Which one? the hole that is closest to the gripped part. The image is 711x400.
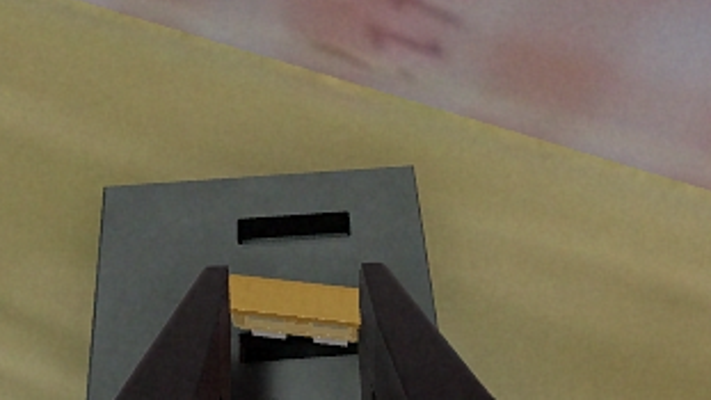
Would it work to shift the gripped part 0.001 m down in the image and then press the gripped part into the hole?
Not yet. That move goes the wrong way. Tilt the gripped part's top 3° down in the image, pivoting on its leading end. Roll it 10° counterclockwise, as seen from its top. Move the gripped part 0.001 m up in the image. Then push it straight in.
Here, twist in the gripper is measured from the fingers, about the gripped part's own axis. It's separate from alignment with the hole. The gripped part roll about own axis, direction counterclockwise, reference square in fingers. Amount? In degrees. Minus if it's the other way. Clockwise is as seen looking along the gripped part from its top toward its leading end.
-8
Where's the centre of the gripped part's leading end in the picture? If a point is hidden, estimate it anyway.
(300, 338)
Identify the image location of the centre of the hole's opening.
(300, 343)
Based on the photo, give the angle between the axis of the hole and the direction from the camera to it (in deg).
12°
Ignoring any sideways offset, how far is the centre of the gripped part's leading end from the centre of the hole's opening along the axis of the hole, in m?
Can't tell exactly when looking along the axis: probably 0.000 to 0.010 m. A look from the side would settle it.
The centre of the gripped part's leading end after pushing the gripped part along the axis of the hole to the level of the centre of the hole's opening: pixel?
(301, 348)
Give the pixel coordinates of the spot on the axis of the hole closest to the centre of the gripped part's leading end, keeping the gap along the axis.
(299, 333)
